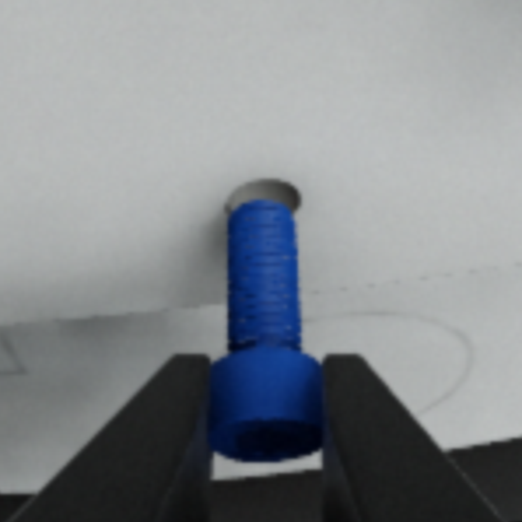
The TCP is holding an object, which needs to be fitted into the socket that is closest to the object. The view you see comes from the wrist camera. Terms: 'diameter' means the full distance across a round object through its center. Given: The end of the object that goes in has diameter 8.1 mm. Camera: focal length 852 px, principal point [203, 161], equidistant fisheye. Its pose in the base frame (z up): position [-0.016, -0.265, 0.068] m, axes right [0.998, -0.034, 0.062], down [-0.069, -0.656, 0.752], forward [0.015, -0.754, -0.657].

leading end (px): [261, 220]
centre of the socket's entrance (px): [263, 204]
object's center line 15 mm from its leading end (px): [264, 330]
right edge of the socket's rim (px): [300, 199]
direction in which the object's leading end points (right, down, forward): [0.02, -0.76, 0.65]
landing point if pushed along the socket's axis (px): [259, 204]
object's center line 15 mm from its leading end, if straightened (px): [275, 329]

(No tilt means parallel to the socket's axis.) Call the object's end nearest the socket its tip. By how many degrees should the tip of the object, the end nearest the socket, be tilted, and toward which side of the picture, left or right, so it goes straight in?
5° to the left

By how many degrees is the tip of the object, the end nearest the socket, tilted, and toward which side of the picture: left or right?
5° to the right

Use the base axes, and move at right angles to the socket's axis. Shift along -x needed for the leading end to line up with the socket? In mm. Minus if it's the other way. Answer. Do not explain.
0

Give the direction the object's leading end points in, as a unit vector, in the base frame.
[0.08, 0.01, -1.00]

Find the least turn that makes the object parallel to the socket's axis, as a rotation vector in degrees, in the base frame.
[0, 5, 0]

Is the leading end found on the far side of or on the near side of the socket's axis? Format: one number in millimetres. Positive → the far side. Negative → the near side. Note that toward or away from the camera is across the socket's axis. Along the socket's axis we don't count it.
0
